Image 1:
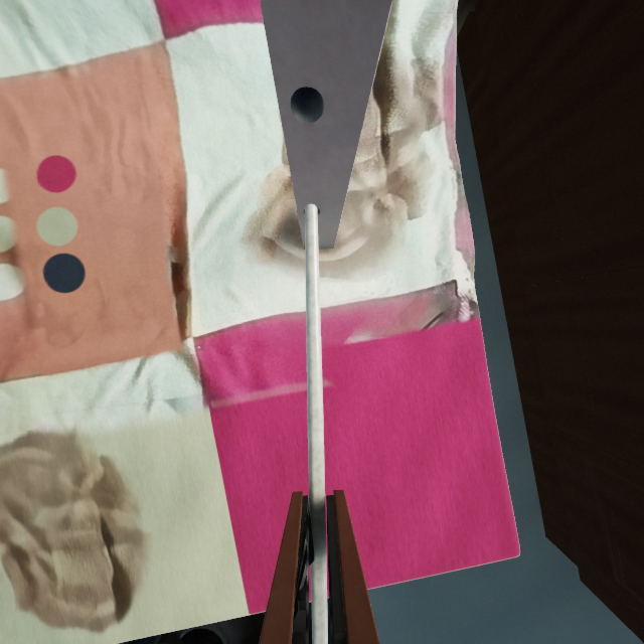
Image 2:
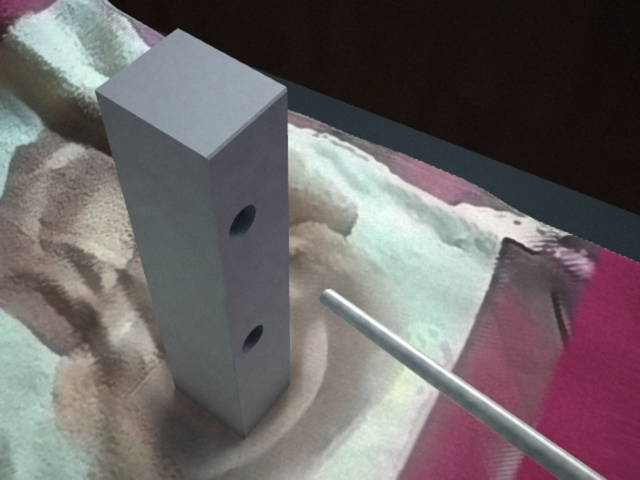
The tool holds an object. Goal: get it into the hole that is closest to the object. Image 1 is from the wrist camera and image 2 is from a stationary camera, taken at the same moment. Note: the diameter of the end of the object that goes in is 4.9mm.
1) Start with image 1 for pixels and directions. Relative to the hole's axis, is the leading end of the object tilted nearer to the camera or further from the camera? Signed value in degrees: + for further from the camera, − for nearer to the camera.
-4.6

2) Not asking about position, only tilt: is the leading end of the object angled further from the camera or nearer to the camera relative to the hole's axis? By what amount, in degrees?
nearer, 4.6°

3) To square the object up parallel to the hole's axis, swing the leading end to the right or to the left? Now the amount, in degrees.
left, 0.7°

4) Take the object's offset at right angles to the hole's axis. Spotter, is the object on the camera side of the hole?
No

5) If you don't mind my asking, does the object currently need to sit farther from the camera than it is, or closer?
closer
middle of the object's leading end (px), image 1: (310, 206)
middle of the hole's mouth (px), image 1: (307, 106)
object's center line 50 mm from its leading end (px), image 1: (313, 342)
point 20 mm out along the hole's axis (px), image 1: (309, 169)
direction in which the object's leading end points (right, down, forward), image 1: [-0.02, -1.00, -0.08]
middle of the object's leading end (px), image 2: (323, 294)
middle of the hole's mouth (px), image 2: (242, 222)
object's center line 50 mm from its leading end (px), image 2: (489, 412)
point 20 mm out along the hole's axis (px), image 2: (304, 261)
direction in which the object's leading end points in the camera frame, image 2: [-0.79, -0.55, 0.28]
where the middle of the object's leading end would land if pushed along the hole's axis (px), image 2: (244, 243)
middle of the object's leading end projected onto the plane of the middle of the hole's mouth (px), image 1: (308, 133)

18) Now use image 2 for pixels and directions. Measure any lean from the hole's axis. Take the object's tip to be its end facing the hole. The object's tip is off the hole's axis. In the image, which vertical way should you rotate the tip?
Down
